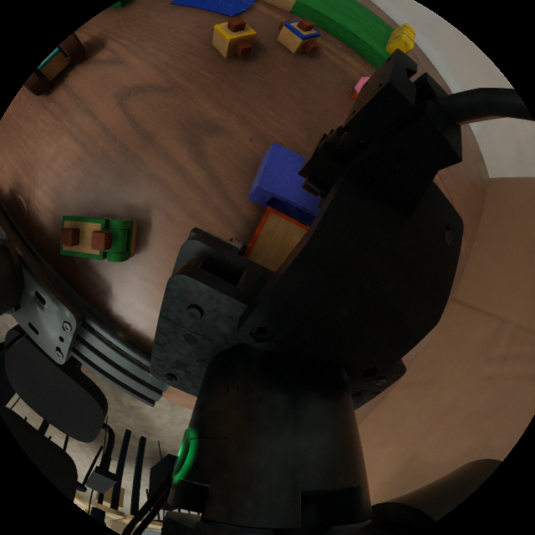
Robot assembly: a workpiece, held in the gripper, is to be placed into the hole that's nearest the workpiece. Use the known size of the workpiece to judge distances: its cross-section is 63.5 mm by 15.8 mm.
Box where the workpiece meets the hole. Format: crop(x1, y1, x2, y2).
crop(200, 140, 360, 300)
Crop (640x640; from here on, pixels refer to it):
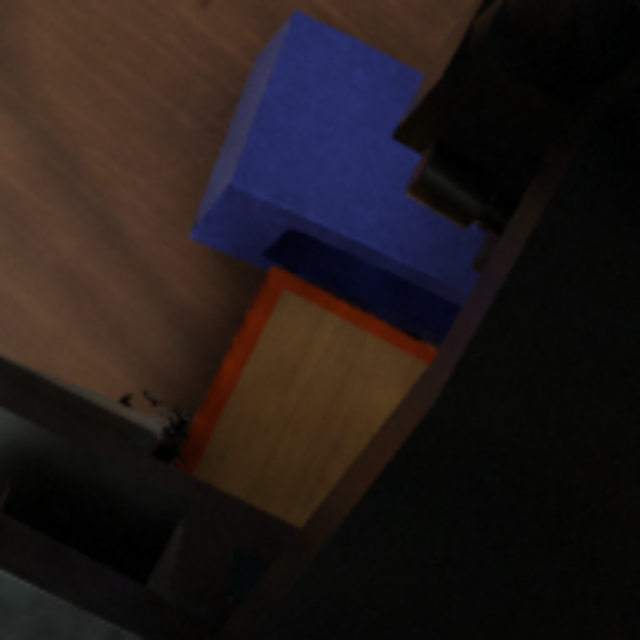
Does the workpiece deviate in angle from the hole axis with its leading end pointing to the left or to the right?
Right
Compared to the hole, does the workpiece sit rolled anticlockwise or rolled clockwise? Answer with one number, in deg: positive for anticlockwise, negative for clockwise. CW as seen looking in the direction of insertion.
+9.6
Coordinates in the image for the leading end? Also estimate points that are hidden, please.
[404, 345]
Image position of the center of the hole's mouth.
[415, 305]
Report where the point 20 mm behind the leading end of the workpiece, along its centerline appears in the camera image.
[366, 431]
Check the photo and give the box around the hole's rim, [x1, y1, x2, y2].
[259, 227, 561, 371]
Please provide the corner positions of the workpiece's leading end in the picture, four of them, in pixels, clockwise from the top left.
[273, 261], [548, 411], [515, 421], [260, 285]
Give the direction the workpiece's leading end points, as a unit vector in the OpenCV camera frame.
[0.42, -0.90, 0.11]
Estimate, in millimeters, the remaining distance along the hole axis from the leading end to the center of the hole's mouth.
8 mm
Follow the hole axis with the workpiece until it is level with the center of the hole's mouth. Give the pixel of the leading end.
[413, 309]
